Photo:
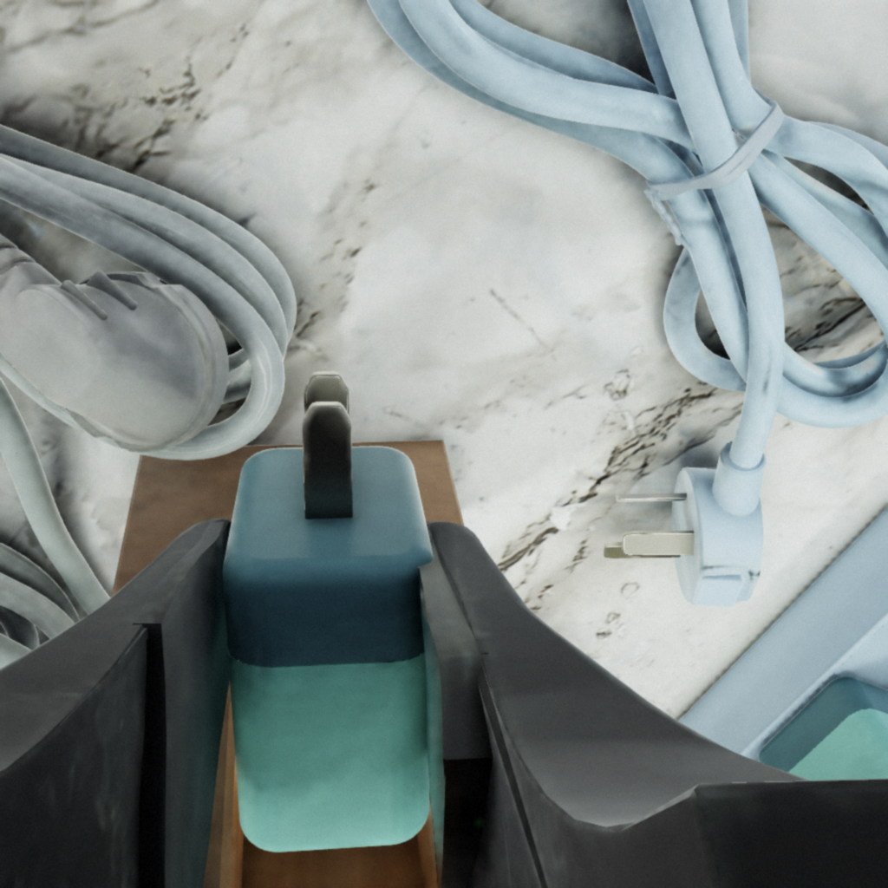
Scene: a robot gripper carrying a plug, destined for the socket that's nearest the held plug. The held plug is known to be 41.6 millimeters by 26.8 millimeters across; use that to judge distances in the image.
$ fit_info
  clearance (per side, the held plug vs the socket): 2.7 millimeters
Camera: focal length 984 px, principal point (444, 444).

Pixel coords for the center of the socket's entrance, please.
(331, 788)
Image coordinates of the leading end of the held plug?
(334, 760)
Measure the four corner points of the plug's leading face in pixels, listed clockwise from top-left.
(260, 687), (404, 680), (426, 850), (243, 863)
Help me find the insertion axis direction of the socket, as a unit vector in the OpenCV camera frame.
[-0.05, 0.83, 0.56]
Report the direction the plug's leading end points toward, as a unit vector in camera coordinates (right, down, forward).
[-0.02, 0.93, 0.37]
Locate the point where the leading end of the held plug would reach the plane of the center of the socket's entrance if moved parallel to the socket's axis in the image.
(335, 808)
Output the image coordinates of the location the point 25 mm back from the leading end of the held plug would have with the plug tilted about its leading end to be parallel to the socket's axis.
(333, 646)
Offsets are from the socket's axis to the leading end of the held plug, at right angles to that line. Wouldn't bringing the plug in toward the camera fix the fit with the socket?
No
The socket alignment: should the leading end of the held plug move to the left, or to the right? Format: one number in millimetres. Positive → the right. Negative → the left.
-0.6
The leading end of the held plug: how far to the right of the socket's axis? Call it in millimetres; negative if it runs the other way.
0.6
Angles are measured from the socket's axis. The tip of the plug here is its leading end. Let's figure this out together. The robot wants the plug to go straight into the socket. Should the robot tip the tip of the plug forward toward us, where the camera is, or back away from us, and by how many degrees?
Back away from us, 12.2 degrees.
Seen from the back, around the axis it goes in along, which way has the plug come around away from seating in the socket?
Clockwise
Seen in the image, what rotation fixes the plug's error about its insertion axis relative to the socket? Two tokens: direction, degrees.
anticlockwise 1.8
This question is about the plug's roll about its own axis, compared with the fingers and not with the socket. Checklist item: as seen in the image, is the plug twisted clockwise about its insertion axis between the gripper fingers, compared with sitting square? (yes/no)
No
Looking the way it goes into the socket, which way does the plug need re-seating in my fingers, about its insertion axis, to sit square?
Clockwise
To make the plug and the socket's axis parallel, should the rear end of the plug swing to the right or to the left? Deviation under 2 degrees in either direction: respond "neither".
neither
